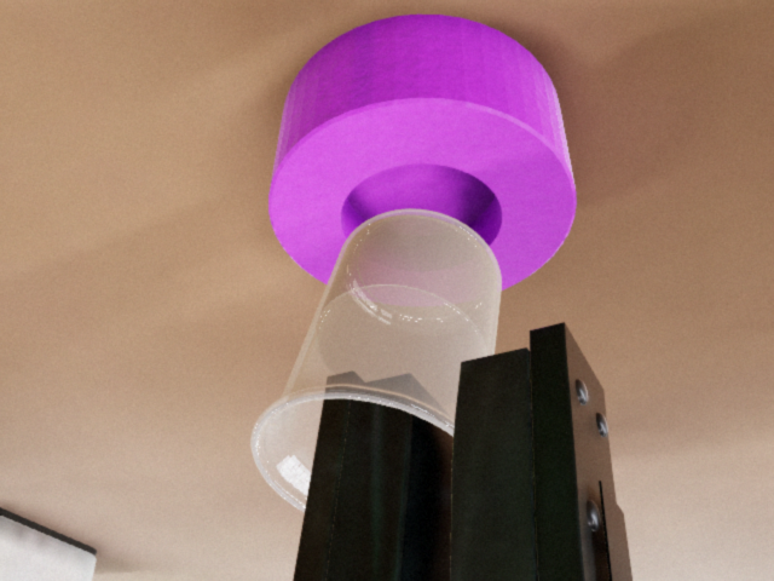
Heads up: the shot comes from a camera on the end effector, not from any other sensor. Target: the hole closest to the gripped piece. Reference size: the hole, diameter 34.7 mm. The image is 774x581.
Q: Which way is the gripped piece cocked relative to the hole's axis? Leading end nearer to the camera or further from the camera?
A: further
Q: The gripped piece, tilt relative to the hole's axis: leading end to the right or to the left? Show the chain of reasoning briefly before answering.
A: Leading end at (421, 268)
30 mm back along its center line: (393, 376)
If it were straight, that would be at (422, 399)
The difference has a component of 27.5 px to the left
At about 5.57 px/mm, that's 27.5 / 5.57 = 4.9 mm
Its back end leans asin(4.9 / 30) = 9° that way, so its leading end points to the right
Final answer: right
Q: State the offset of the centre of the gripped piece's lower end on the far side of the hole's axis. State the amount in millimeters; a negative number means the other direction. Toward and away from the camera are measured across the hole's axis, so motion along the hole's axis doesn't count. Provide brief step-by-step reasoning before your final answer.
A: Leading end at (421, 268), hole at (420, 222)
Gap along the axis ≈ 11.1 mm
Pushed straight in, it lands at (420, 228)
Its miss has a component of 5.7 px further from the camera
Scale that way ≈ 3.04 px/mm
Offset = 5.7 / 3.04 = 1.9 mm
Final answer: 1.9
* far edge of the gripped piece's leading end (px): (418, 323)
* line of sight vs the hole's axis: 49 degrees
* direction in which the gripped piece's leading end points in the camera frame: [0.20, -0.65, 0.73]
